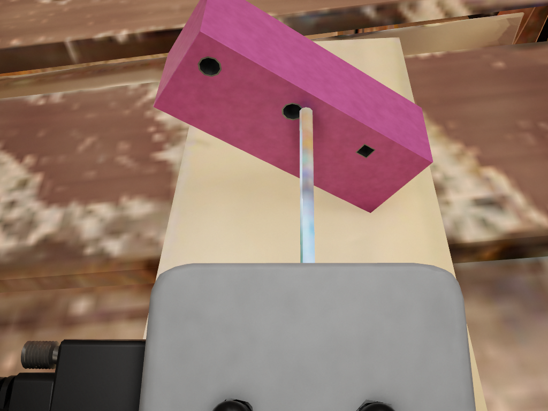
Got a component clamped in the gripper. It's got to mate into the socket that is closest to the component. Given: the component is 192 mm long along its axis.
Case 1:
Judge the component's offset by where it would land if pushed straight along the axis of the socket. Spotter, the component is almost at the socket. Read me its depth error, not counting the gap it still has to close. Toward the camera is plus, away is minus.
+2.3 mm
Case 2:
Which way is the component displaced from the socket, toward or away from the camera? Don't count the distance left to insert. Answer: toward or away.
toward
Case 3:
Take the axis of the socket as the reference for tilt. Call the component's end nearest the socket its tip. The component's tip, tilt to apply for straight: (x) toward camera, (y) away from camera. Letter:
y
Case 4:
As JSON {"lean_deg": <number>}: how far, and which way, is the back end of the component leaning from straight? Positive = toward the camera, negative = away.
{"lean_deg": -5.8}
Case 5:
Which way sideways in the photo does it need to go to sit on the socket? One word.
left
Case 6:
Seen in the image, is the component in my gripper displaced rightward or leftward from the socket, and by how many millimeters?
Rightward, 6.5 mm
